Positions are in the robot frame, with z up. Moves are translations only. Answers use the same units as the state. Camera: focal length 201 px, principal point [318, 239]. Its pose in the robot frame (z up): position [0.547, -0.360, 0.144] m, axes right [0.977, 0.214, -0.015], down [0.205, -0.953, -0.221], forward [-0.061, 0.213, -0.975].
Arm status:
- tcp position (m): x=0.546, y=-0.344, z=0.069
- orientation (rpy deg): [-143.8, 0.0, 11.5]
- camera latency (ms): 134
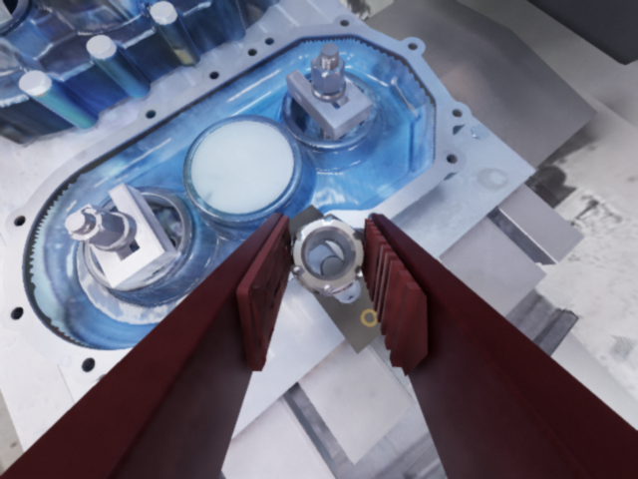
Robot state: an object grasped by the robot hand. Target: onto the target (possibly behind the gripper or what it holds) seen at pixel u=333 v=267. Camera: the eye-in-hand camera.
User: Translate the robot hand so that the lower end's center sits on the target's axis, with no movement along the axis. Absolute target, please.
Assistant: x=0.551, y=-0.345, z=0.069
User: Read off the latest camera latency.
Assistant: 134 ms
